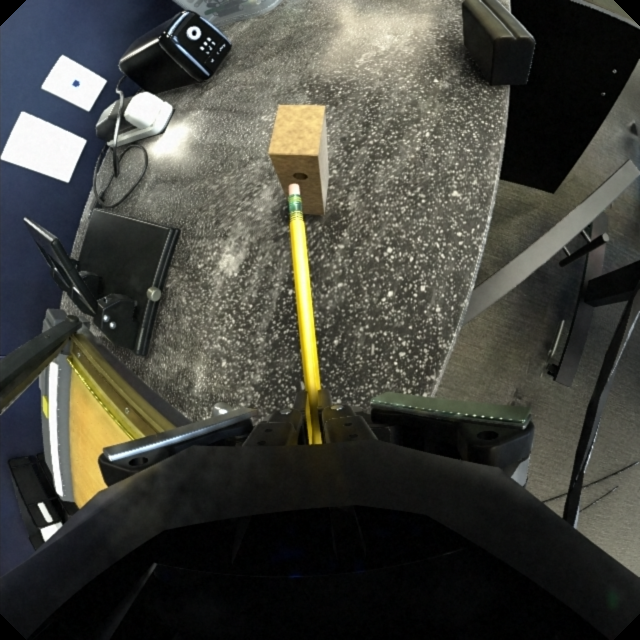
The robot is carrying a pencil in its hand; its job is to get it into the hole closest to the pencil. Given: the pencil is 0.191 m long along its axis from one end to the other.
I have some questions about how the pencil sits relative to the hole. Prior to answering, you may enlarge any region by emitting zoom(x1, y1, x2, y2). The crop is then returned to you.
zoom(240, 150, 340, 250)
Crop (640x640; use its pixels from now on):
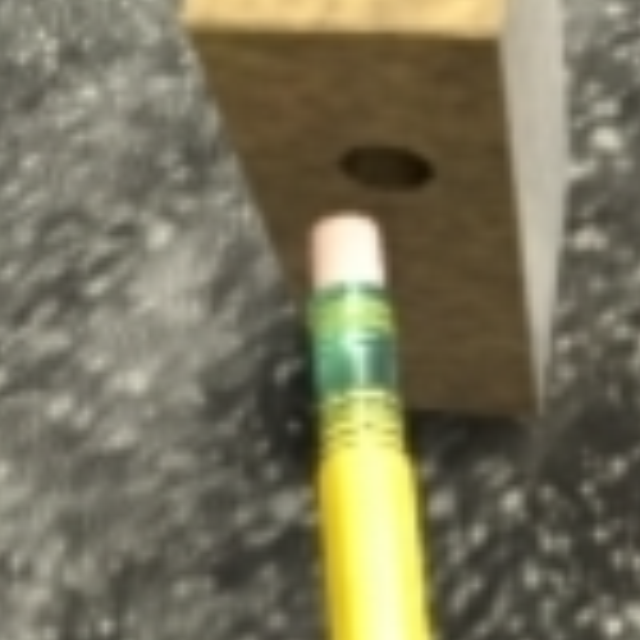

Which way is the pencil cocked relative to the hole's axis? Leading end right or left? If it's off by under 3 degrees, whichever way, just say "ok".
Left

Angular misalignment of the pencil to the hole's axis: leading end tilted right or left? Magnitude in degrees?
Left, 11 degrees

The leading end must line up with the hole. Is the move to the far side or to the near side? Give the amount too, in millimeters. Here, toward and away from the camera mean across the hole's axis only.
Far side, 1.8 mm

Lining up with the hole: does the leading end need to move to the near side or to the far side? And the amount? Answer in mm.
Far side, 1.8 mm

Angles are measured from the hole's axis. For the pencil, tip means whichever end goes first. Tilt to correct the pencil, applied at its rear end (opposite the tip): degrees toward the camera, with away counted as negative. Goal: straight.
-5°

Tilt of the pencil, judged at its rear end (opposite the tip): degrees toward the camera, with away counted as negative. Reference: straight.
5°

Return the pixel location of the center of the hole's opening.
[386, 168]

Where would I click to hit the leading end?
[343, 229]

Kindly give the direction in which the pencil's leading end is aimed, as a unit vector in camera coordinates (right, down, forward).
[-0.10, -0.99, 0.07]

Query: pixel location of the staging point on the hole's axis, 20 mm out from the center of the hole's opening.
[358, 359]

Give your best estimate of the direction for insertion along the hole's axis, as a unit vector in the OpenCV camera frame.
[0.11, -0.99, 0.01]

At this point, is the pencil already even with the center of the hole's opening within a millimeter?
No

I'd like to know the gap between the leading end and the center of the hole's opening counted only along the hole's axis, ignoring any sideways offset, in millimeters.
7.9 mm

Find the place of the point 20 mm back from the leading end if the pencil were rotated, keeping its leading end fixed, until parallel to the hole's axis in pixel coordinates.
[314, 429]

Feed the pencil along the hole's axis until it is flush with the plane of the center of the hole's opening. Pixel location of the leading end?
[355, 155]
